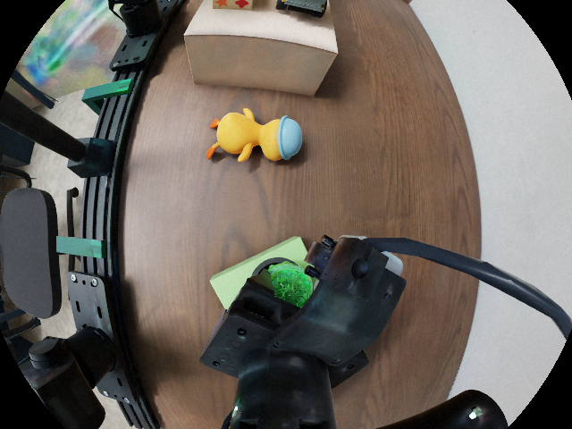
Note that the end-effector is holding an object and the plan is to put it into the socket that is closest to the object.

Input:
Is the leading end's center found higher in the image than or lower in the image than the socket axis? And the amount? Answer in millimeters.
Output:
Higher, 5.7 mm

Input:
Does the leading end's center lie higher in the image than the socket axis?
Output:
Yes

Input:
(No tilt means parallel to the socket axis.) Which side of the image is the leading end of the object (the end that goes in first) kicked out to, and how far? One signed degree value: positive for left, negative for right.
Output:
-3°

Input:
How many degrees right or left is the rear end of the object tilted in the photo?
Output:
3° left.

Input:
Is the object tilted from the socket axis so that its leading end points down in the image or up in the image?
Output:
Up

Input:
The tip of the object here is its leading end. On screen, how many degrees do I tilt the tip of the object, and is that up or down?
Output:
5°, down

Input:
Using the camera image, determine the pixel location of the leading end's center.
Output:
[284, 283]

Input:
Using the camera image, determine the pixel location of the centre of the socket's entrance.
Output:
[277, 284]

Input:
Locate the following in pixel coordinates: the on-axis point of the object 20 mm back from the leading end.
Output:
[287, 289]

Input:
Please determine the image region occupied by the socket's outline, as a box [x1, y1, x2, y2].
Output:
[254, 262, 300, 306]

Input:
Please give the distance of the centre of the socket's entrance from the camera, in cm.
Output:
24.3 cm

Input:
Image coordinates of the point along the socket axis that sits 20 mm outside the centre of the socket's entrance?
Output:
[281, 289]

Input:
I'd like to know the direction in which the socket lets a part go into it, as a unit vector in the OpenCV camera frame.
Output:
[-0.21, 0.08, 0.97]

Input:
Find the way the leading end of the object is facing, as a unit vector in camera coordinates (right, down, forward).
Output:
[-0.16, 0.00, 0.99]

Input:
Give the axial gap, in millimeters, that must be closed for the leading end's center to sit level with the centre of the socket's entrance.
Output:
Can't tell exactly from this far: roughly 2 to 27 mm. A closer look would help.

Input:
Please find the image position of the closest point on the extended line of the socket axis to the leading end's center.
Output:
[280, 288]

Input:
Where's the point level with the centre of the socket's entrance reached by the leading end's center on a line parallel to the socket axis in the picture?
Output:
[281, 280]
